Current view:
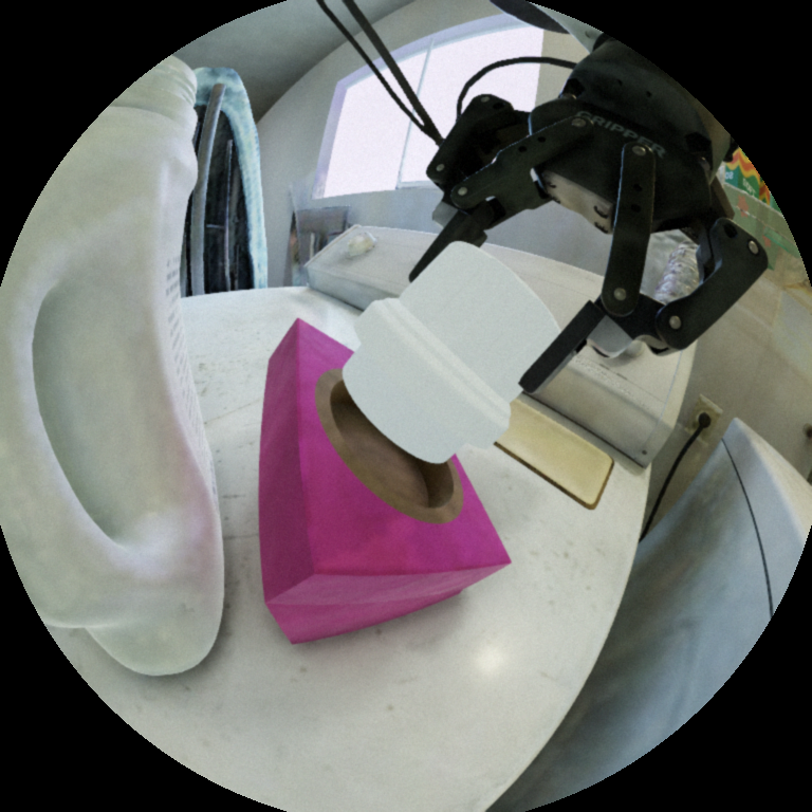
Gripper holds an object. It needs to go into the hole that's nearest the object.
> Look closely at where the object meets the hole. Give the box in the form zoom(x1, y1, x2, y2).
zoom(200, 200, 550, 550)
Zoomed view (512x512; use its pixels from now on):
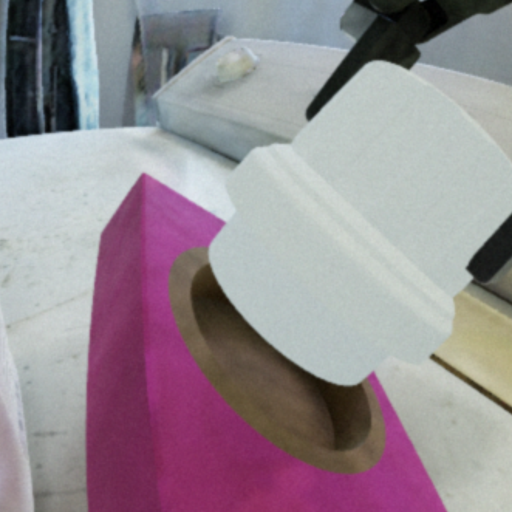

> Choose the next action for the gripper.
Swing the object's rear end 2° toward the bottom of the picture, pivoting on its leading end. Shift the object 7.8 mm toward the bottom of the picture and 15.1 mm nearer to the camera. Then push it straight in.
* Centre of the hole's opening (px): x=289, y=348
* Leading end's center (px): x=290, y=306
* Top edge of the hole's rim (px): x=209, y=263
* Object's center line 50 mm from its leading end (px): x=414, y=175
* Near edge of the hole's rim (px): x=246, y=397
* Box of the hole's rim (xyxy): [190, 262, 371, 450]
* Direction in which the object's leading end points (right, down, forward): [-0.66, 0.69, 0.30]
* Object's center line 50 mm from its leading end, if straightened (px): x=419, y=180
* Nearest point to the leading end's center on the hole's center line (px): x=296, y=342
